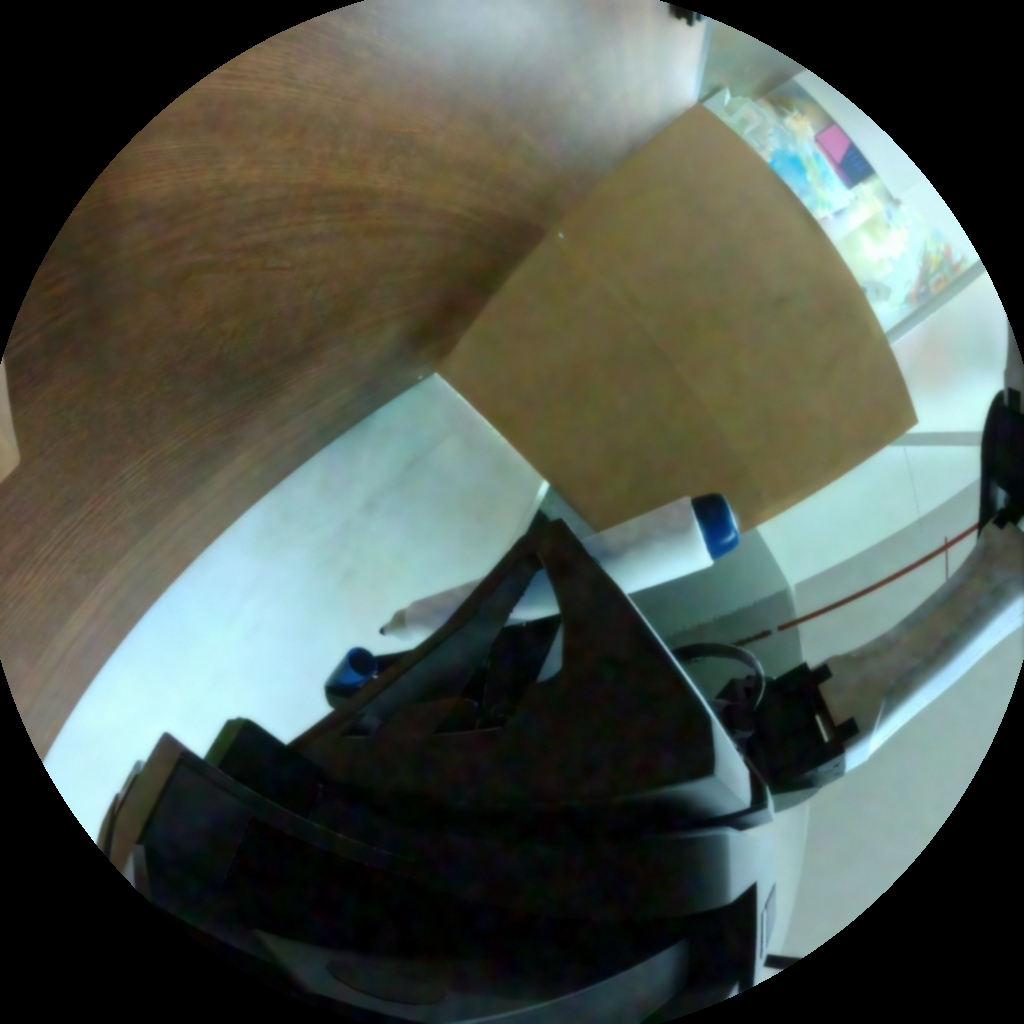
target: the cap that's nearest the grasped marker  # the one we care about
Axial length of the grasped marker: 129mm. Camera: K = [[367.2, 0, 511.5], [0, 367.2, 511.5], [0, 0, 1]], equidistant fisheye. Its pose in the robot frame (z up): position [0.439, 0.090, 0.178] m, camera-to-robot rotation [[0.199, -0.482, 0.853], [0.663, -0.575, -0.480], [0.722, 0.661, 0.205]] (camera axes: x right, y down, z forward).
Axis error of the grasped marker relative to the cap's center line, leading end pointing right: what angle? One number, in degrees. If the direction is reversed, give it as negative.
-18

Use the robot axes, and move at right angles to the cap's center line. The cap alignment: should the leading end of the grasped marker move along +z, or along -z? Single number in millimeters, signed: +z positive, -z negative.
2

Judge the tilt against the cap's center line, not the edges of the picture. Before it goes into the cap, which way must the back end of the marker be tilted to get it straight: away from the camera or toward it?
The back end must be tilted 10° away from the camera.

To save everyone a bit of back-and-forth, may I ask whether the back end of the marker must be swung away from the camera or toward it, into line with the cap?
Away

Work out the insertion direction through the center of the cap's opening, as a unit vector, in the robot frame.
[-0.10, -0.99, 0.06]

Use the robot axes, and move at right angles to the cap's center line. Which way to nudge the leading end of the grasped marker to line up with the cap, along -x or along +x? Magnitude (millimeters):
-x, 2 mm

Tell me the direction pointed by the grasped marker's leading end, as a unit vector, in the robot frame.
[0.11, -0.97, -0.22]

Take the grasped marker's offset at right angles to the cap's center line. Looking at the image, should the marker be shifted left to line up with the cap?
No

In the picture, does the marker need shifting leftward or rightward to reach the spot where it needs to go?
It needs shifting rightward.

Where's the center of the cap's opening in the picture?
x=362, y=661

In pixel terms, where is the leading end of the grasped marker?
x=380, y=631

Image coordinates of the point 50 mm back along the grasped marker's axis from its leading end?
x=467, y=609

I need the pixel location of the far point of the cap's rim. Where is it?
x=369, y=653

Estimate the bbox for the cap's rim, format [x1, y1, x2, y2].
[348, 648, 375, 675]

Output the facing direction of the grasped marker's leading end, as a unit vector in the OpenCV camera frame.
[-0.78, 0.36, 0.51]

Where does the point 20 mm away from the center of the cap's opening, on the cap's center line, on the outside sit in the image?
x=379, y=642

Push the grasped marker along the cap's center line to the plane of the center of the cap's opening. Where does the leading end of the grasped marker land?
x=359, y=655

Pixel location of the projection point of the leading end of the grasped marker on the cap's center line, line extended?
x=383, y=638

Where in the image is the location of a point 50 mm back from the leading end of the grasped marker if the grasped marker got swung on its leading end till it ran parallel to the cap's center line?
x=446, y=559
